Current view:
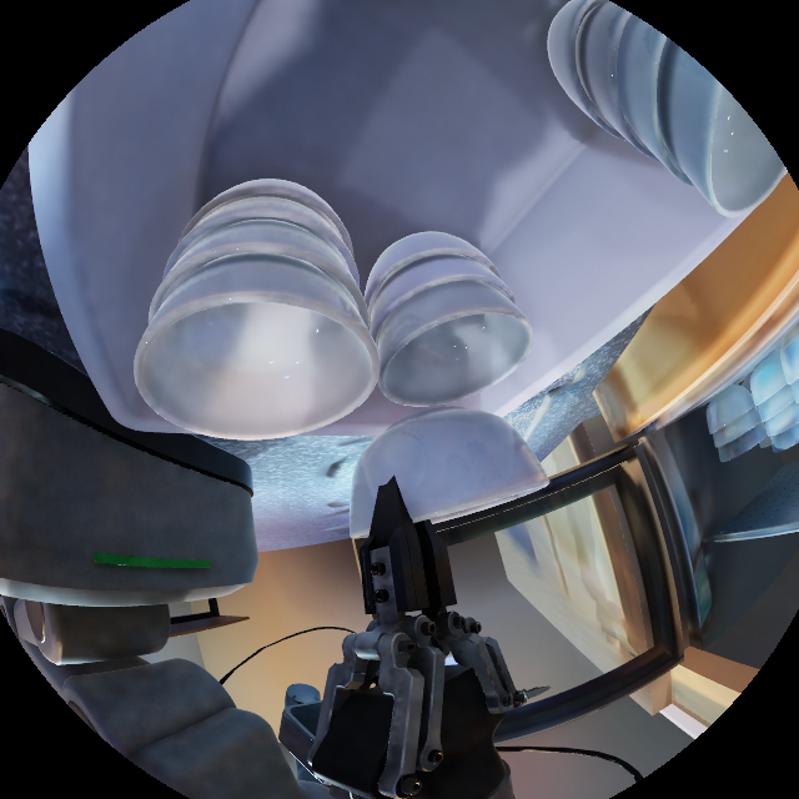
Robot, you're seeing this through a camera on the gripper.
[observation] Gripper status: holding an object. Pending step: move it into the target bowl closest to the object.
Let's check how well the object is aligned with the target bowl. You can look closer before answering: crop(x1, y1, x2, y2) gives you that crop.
crop(230, 180, 660, 610)
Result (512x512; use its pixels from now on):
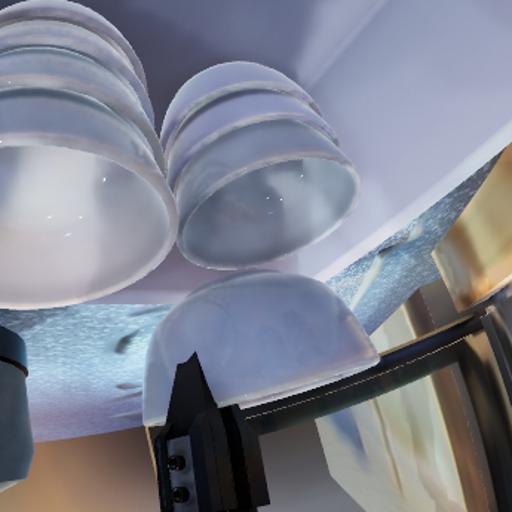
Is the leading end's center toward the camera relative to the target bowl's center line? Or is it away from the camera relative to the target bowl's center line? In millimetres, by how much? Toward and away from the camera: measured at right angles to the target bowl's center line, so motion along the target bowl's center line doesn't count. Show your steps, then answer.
Leading end at (235, 294), target bowl at (273, 222)
Gap along the axis ≈ 38.3 mm
Pushed straight in, it lands at (216, 231)
Its miss has a component of 10.3 px toward the camera
Scale that way ≈ 0.88 px/mm
Offset = 10.3 / 0.88 = 11.7 mm
Answer: 11.7 mm toward
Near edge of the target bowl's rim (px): (262, 166)
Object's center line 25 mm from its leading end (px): (248, 341)
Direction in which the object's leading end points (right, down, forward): [-0.22, -0.88, 0.42]
